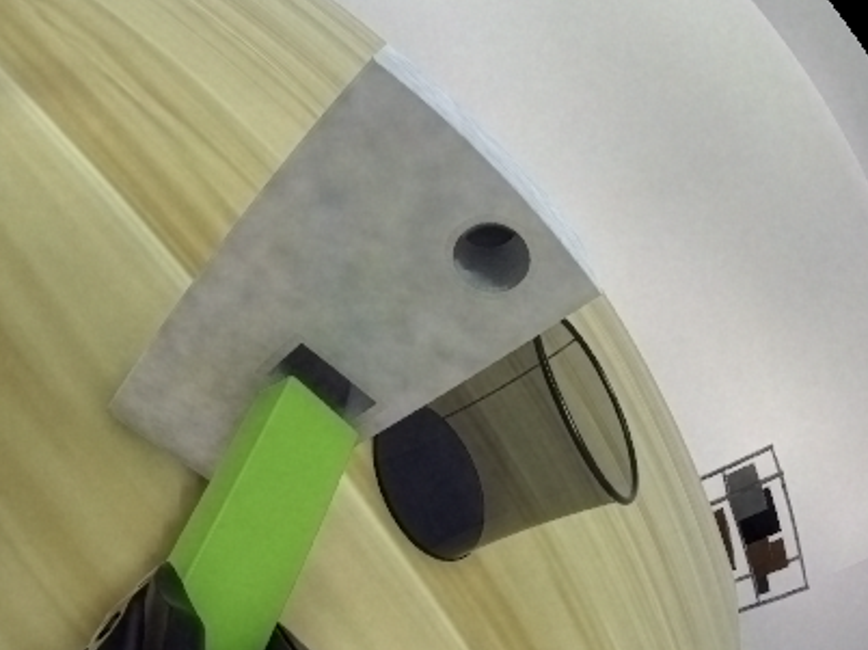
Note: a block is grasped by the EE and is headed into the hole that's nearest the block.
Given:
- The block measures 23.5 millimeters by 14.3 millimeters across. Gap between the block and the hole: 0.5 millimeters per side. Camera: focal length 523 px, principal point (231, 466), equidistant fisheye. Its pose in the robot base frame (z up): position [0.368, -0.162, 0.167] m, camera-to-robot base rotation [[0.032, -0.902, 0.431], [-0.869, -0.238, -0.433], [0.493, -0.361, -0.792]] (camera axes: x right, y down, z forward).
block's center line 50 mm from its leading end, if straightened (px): (244, 590)
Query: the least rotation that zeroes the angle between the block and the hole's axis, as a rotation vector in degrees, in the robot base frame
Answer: [4, 10, 1]
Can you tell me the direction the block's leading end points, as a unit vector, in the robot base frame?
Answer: [0.91, -0.36, 0.19]
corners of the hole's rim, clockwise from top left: (266, 374), (301, 342), (377, 403), (338, 429)
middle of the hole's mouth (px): (321, 388)
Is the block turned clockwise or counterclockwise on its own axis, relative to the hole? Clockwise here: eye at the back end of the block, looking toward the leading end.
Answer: clockwise
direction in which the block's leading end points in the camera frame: [0.43, -0.81, 0.40]
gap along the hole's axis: 4 mm
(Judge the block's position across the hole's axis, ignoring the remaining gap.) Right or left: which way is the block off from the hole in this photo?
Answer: It's off to the left.
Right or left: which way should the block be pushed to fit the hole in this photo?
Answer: It should be pushed to the right.
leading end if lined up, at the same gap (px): (317, 400)
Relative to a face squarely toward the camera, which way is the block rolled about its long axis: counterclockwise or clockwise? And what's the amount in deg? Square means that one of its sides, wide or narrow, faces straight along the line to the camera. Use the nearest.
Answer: clockwise, 27°
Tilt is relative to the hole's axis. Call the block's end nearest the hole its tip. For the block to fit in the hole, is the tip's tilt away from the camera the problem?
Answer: No
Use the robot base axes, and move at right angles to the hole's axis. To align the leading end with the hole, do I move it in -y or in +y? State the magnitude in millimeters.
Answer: +y, 1 mm
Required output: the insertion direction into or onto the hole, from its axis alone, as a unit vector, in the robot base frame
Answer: [0.93, -0.36, 0.00]
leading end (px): (309, 411)
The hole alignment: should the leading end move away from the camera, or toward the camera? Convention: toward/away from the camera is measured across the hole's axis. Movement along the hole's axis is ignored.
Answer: toward
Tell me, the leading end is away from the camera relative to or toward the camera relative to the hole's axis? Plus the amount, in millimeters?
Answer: away, 5 mm
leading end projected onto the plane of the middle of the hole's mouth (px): (313, 399)
